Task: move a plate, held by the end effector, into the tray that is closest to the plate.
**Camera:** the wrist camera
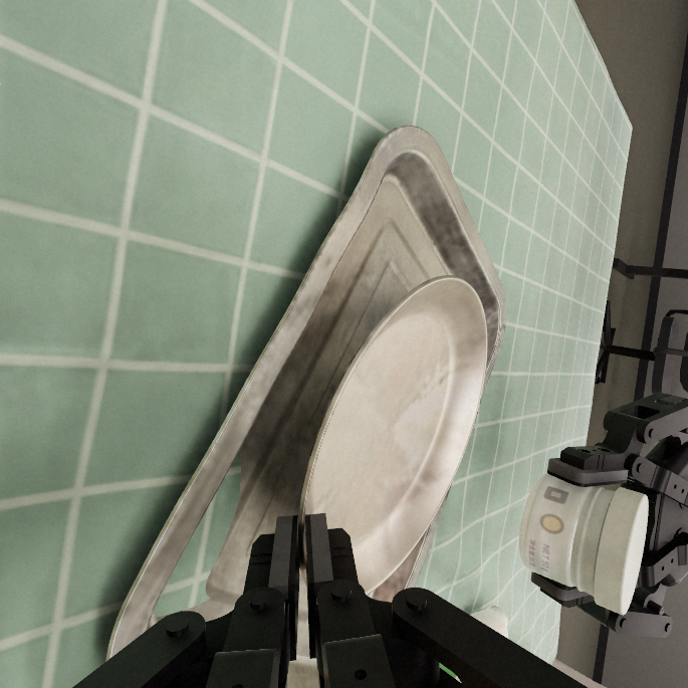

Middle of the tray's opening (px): [385, 430]
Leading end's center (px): [390, 426]
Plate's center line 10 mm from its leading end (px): [409, 435]
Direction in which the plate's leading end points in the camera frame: [-0.82, -0.26, 0.51]
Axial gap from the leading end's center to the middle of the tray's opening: 16 mm
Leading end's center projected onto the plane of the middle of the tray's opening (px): [360, 417]
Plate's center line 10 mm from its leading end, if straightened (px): [409, 432]
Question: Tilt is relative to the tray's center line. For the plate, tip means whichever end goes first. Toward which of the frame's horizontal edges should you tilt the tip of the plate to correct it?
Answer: Toward the bottom edge
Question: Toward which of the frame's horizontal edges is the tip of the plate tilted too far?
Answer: Toward the top edge
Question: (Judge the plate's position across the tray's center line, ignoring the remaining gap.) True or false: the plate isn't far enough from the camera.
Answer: True
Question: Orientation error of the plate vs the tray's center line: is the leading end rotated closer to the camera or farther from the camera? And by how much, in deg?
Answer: Closer, 5°
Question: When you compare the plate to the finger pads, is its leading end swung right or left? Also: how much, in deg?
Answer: Left, 47°
